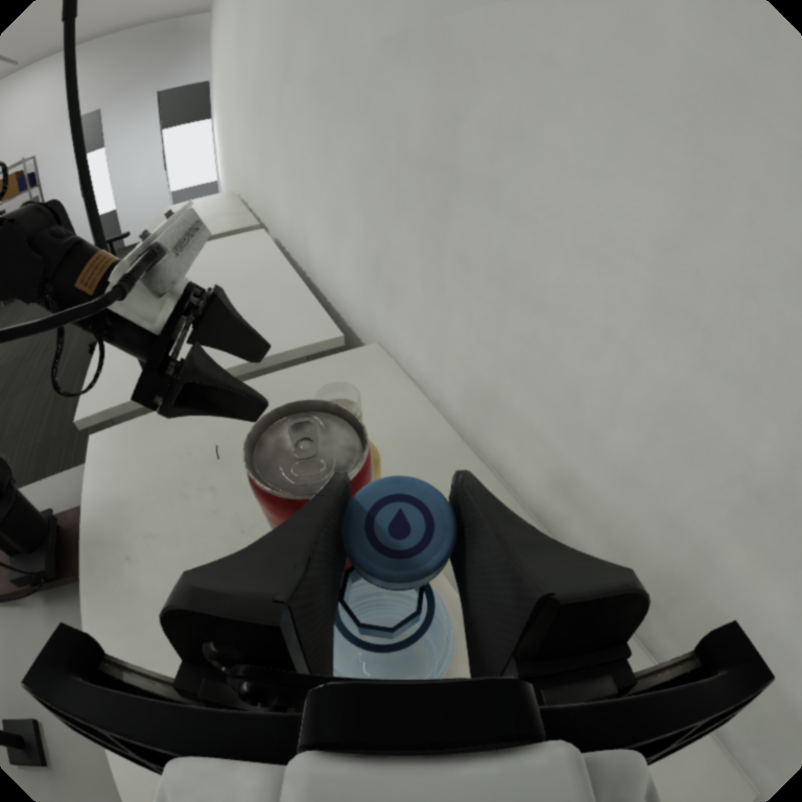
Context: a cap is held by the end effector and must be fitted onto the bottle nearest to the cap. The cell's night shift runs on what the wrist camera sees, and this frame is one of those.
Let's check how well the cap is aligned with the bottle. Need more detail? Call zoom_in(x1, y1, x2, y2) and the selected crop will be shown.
zoom_in(240, 430, 510, 700)
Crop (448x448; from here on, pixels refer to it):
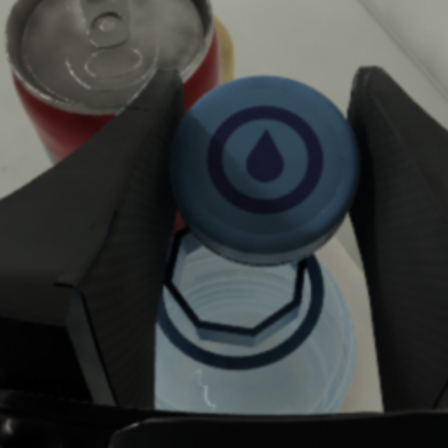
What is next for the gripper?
Tilt the cap's top 11° away from the viewer, pivoting on its leading end. Shift the cap 4.6 mm to the left and 14.4 mm toward the viewer. Then push it straight on.
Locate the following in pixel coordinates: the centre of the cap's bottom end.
(263, 181)
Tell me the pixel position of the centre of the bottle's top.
(235, 268)
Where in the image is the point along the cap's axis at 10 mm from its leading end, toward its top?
(264, 164)
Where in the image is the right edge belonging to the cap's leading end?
(351, 180)
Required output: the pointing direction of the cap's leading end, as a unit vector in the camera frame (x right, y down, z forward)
[-0.03, 0.60, 0.80]
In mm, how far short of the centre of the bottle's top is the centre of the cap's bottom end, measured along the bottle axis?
6.3 mm
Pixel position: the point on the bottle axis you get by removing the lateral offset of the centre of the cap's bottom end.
(234, 256)
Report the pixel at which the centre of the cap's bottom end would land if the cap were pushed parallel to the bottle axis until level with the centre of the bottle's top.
(262, 196)
